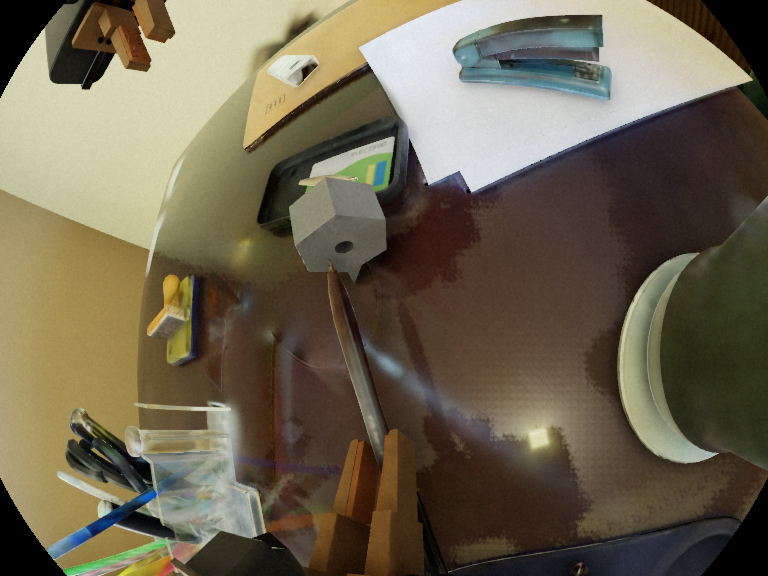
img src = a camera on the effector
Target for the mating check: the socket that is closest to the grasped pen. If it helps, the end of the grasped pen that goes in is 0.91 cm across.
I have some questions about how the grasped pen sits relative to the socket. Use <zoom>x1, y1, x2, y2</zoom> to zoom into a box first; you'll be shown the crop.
<zoom>270, 220, 370, 320</zoom>
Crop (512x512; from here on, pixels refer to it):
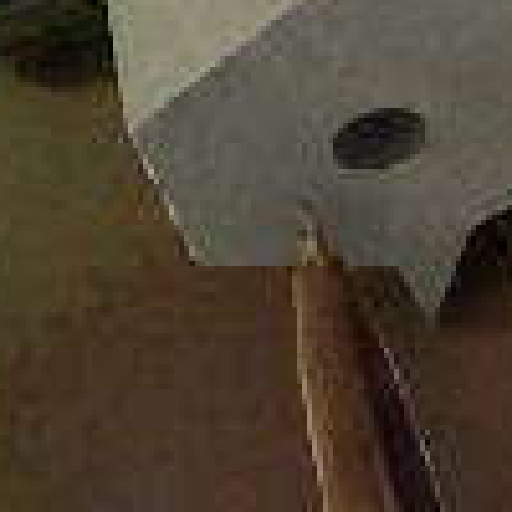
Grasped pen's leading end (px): [303, 202]
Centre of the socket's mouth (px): [380, 140]
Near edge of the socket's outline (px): [374, 110]
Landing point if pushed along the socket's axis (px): [298, 184]

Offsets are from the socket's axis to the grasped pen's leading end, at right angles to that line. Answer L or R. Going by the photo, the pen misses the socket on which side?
L

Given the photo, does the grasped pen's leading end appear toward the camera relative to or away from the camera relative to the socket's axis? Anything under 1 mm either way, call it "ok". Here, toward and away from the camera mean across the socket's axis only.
Away
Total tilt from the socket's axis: 1 degree
